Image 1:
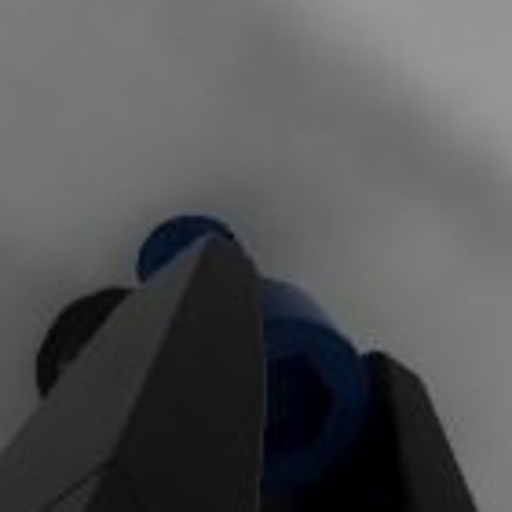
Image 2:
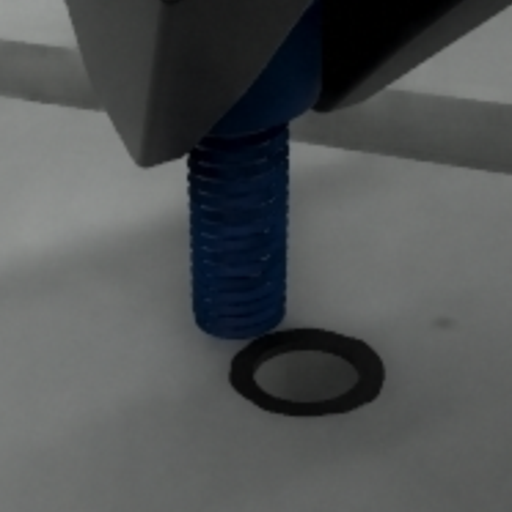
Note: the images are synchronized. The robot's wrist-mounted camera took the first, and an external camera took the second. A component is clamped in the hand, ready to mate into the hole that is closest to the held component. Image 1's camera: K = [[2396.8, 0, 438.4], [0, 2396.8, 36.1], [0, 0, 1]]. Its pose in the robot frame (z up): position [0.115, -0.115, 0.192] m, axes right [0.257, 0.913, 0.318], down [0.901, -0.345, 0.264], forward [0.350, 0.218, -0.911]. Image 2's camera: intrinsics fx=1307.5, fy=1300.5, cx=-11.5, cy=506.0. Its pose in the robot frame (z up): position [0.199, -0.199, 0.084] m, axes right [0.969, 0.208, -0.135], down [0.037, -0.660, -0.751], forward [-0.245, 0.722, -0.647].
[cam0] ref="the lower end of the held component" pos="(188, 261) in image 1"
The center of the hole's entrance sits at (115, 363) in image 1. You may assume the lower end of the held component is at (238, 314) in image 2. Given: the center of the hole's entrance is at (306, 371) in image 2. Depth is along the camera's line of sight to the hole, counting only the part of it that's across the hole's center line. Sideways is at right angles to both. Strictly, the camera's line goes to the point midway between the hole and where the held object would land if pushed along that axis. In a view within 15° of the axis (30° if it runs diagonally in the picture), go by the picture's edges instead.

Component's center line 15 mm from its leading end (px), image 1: (234, 332)
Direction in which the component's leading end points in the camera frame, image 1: [-0.32, -0.26, 0.91]
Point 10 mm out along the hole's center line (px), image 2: (308, 268)
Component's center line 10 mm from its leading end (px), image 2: (237, 214)
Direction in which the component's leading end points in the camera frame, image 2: [0.13, 0.75, 0.64]
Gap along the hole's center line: 0.5 mm
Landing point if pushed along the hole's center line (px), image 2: (238, 318)
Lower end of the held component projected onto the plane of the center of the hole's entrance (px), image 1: (186, 259)
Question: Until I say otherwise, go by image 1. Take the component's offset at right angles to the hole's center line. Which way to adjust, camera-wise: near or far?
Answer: Far.
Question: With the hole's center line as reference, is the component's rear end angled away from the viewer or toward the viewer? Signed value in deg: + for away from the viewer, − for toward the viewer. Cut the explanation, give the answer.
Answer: 0
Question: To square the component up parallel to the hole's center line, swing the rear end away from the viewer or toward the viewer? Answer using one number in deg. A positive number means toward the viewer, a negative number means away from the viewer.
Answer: 0
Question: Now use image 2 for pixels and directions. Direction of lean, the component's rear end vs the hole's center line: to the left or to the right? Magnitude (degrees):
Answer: 0°
